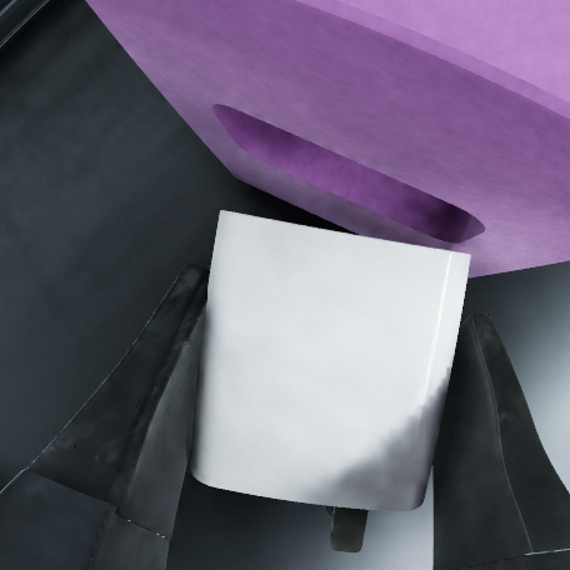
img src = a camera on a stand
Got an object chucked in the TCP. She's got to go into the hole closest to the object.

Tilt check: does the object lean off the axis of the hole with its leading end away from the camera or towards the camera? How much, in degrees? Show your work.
If it were straight, the object would be seen about 83° from end-on
It's seen about 89° from end-on
Its rear end leans 89 - 83 = 6° away from the camera, so its leading end points towards the camera
Final answer: 6° towards
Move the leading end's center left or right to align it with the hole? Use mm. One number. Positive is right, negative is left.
-4.0
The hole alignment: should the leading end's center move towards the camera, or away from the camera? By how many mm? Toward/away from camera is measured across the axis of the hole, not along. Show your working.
Leading end at (344, 233), hole at (344, 181)
Gap along the axis ≈ 6.7 mm
Pushed straight in, it lands at (359, 202)
Its miss has a component of 12.6 px away from the camera
Scale that way ≈ 1.1 px/mm
Offset = 12.6 / 1.1 = 11.5 mm
Final answer: 11.5 mm towards
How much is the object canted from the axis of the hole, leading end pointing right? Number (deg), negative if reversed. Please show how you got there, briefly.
Leading end at (344, 233)
50 mm back along its center line: (306, 470)
If it were straight, that would be at (242, 462)
The difference has a component of 63.6 px right
At about 5.02 px/mm, that's 63.6 / 5.02 = 12.7 mm
Its rear end leans asin(12.7 / 50) = 15° that way, so its leading end points left
Final answer: -15
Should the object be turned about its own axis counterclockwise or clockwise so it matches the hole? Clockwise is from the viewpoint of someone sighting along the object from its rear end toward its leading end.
counterclockwise
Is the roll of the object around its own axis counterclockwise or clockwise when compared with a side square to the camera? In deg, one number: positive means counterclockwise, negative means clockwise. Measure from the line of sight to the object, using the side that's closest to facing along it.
-3
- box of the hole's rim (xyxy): [211, 105, 483, 243]
